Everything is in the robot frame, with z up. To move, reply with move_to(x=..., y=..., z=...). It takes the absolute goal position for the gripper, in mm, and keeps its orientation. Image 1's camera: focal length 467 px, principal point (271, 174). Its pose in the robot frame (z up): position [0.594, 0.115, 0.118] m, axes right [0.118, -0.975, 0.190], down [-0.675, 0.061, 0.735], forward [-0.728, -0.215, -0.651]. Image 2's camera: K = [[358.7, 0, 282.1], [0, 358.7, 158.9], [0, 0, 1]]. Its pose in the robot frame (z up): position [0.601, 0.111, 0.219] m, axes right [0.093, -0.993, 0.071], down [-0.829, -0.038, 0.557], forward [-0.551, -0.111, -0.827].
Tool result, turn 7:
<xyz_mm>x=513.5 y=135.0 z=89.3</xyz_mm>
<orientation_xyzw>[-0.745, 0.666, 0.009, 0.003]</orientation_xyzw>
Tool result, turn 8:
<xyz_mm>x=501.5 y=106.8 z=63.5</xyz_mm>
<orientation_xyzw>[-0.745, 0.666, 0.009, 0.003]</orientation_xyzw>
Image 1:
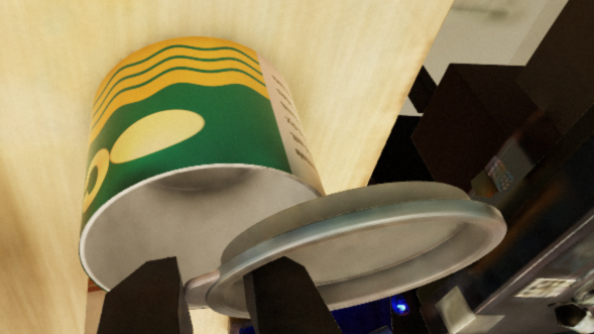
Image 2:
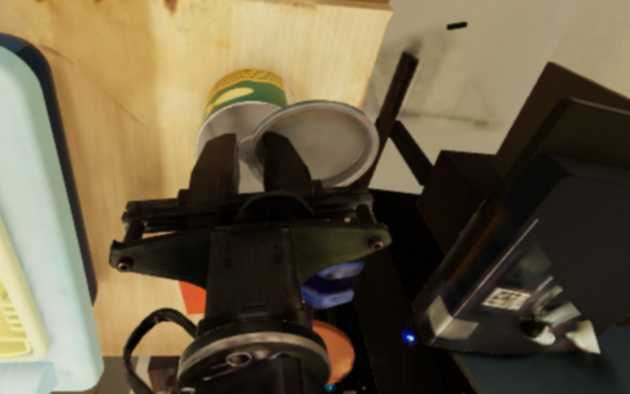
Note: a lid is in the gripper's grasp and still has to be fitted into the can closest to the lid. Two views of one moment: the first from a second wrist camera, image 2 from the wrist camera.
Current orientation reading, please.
[-0.745, 0.666, 0.009, 0.003]
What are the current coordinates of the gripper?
x=501.5 y=106.8 z=63.5
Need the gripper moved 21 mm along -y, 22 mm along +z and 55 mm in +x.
move_to(x=556.5, y=85.8, z=85.5)
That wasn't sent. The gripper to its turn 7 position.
move_to(x=513.5, y=135.0, z=89.3)
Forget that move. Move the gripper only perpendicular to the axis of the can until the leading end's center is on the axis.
move_to(x=486.8, y=135.9, z=63.5)
